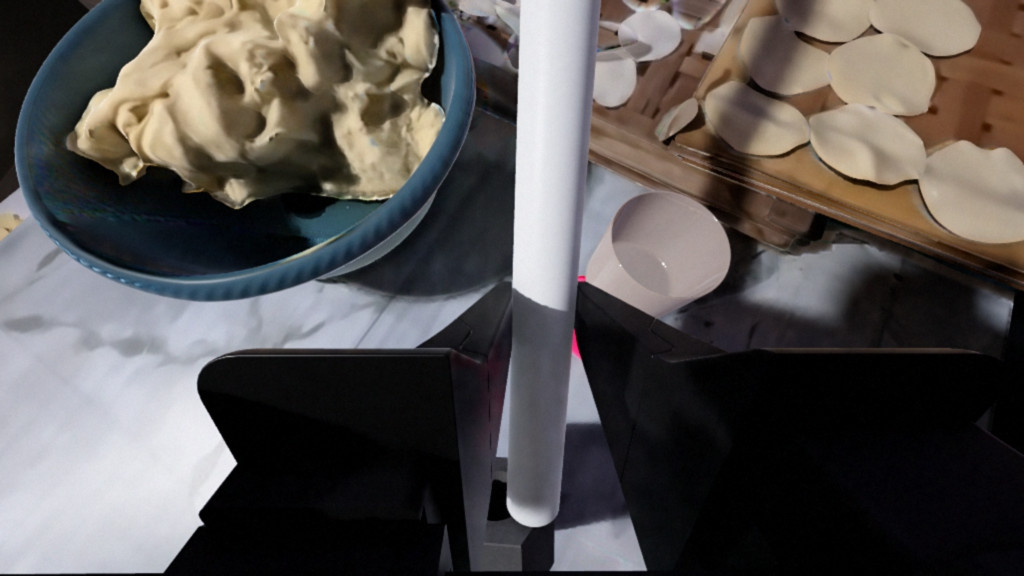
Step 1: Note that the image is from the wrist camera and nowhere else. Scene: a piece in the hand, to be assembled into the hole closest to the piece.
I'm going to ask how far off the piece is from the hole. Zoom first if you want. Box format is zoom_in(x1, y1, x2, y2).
zoom_in(440, 326, 690, 576)
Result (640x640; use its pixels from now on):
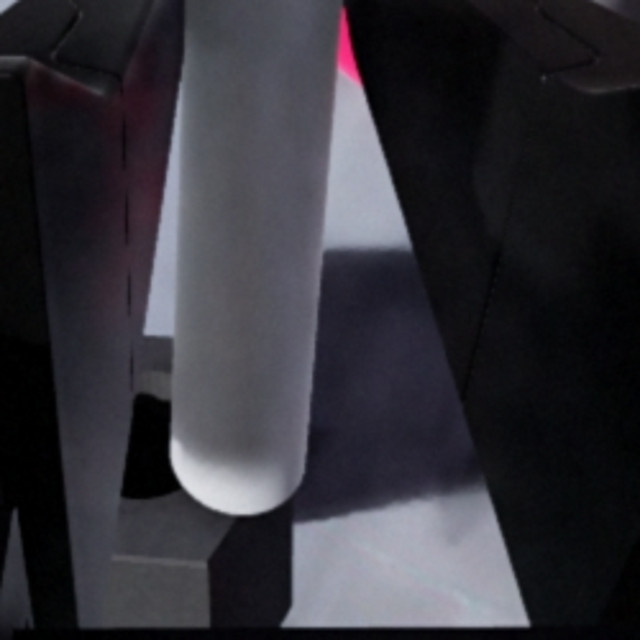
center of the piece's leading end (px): x=237, y=452
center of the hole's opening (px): x=145, y=430
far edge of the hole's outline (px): x=146, y=371
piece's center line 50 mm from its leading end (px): x=253, y=156
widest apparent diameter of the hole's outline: 149 px
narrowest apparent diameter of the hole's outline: 126 px
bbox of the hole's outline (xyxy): [71, 371, 218, 499]
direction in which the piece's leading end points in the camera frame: [-0.03, 0.96, 0.27]
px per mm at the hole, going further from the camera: 5.5
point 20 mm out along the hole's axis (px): x=139, y=323
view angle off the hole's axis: 43 degrees
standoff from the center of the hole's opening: 1.6 mm
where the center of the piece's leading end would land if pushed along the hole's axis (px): x=237, y=460
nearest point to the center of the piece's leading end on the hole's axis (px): x=144, y=421

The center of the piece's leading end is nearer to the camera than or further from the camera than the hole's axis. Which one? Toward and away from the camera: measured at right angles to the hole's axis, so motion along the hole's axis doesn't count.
nearer

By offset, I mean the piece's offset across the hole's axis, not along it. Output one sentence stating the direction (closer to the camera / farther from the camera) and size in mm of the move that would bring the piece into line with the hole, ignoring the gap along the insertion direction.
Move it 6.1 mm farther from the camera.

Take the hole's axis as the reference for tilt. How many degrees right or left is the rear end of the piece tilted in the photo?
3° right.

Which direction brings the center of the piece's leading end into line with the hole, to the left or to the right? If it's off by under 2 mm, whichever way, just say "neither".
left

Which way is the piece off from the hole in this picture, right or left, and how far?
Right, 14.0 mm
